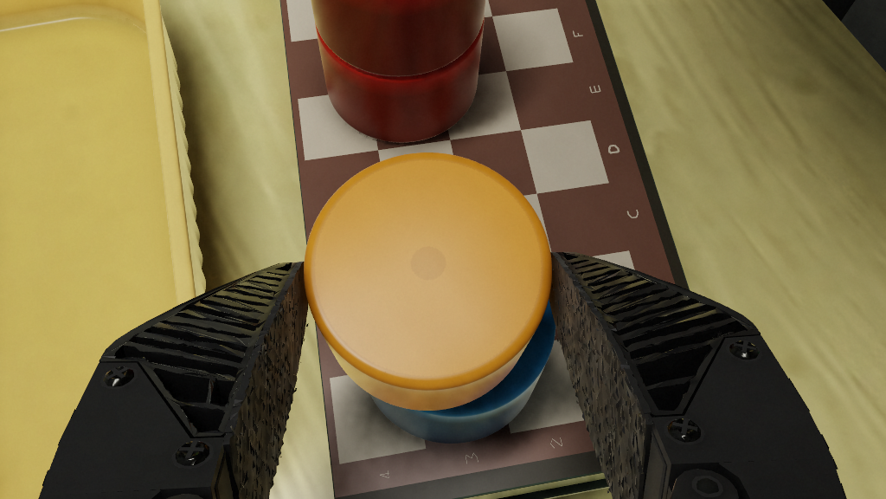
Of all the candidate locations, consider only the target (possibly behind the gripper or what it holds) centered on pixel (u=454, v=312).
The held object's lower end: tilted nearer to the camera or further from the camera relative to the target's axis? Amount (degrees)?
6 degrees further
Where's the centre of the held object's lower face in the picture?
[427, 306]
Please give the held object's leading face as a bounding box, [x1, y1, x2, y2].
[324, 210, 530, 410]
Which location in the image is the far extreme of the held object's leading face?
[434, 210]
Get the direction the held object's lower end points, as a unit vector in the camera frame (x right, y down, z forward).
[-0.02, 0.32, 0.95]
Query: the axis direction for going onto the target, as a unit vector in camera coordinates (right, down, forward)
[-0.02, 0.43, 0.90]
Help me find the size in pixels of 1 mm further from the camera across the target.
3.5
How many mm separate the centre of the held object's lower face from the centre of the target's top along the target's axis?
4 mm
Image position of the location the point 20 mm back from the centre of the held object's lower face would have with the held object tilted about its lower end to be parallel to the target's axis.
[428, 275]
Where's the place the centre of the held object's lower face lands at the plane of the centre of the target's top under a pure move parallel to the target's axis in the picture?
[427, 312]
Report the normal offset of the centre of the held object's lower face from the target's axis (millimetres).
7
